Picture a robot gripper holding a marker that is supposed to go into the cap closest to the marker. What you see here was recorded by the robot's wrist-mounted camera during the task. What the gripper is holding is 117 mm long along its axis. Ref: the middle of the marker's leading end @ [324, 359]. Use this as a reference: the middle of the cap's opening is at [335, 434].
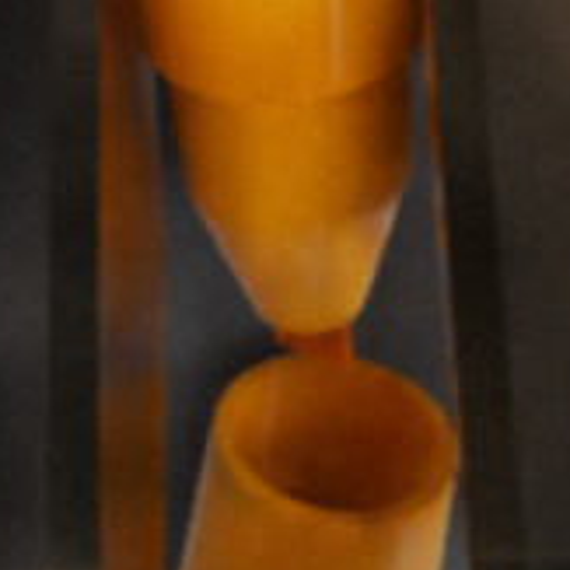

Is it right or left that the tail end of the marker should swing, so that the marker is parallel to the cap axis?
right
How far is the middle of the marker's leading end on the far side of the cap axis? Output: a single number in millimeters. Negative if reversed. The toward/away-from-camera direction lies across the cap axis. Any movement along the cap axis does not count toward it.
0
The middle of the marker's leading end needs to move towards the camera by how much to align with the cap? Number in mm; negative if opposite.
0
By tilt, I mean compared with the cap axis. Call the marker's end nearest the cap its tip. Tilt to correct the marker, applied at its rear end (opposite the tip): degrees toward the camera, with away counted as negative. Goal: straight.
-3°
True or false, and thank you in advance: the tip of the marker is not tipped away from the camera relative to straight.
False
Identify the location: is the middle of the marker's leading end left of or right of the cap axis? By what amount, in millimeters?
left, 2 mm
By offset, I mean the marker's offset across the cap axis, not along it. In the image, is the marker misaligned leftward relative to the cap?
Yes
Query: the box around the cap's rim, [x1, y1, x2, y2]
[231, 362, 439, 512]
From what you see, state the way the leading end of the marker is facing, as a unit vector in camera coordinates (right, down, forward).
[0.11, 0.84, 0.54]
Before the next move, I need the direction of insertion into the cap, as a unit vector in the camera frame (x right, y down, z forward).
[-0.10, 0.84, 0.53]
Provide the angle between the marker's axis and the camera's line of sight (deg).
47 degrees
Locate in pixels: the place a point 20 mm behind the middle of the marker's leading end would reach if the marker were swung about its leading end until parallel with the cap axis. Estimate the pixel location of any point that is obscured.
[370, 102]
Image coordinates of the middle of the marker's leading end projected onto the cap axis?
[348, 367]
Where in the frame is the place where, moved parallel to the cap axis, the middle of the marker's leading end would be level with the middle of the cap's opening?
[312, 426]
